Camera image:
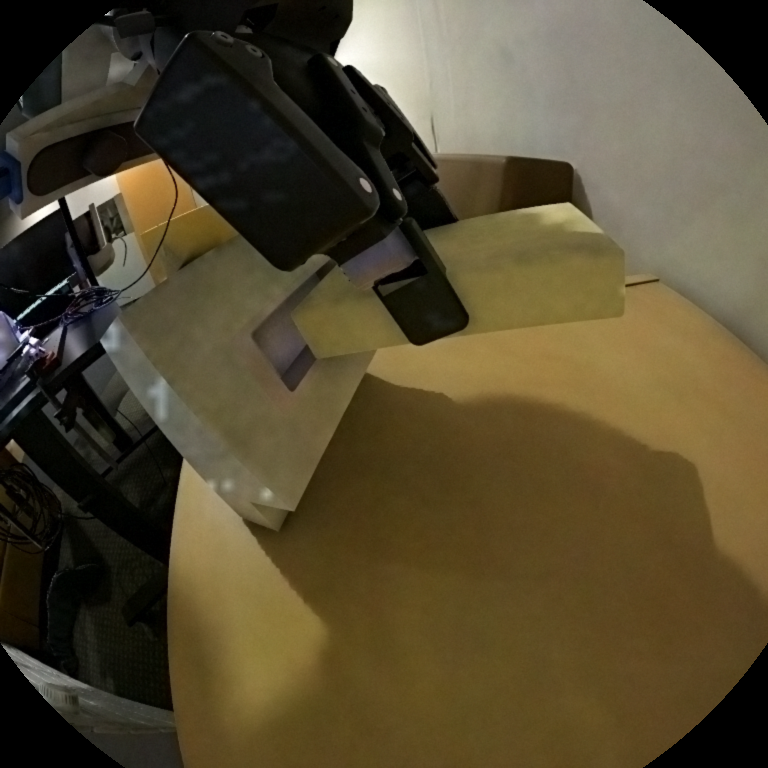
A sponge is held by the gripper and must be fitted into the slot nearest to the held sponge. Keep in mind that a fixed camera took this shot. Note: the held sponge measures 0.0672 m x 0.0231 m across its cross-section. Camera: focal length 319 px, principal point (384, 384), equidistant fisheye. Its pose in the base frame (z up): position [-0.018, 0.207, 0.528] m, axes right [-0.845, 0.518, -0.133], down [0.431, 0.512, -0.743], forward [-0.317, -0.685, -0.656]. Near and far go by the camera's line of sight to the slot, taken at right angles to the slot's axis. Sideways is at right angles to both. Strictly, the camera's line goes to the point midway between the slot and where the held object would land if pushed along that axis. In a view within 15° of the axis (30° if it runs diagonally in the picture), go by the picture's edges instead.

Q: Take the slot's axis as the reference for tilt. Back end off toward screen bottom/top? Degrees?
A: Toward screen bottom, 3°
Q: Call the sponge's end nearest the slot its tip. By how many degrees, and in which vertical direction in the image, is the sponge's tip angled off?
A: 3° up
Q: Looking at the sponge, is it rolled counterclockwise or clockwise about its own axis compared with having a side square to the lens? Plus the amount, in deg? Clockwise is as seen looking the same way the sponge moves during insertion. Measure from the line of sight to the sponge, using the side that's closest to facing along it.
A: 21° counterclockwise
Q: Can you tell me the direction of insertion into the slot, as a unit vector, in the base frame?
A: [0.63, -0.72, -0.29]
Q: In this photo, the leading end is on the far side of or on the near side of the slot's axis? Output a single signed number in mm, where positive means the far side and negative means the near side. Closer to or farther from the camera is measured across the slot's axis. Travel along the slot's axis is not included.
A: 15
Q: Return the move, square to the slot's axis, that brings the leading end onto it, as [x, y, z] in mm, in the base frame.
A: [11.6, 9.8, 0.6]
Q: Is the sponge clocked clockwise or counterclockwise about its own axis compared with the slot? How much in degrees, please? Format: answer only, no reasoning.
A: 1° counterclockwise
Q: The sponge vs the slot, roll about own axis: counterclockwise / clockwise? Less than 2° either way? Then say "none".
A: none
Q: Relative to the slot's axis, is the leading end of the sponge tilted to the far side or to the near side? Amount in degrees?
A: 3° to the near side
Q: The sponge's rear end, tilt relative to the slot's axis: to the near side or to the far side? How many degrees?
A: 3° to the far side
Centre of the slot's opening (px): (315, 313)
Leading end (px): (334, 297)
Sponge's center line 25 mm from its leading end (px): (382, 284)
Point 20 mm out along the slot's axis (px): (352, 301)
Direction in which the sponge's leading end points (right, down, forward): [-0.89, 0.09, 0.44]
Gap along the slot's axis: 2 mm
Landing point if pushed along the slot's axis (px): (330, 298)
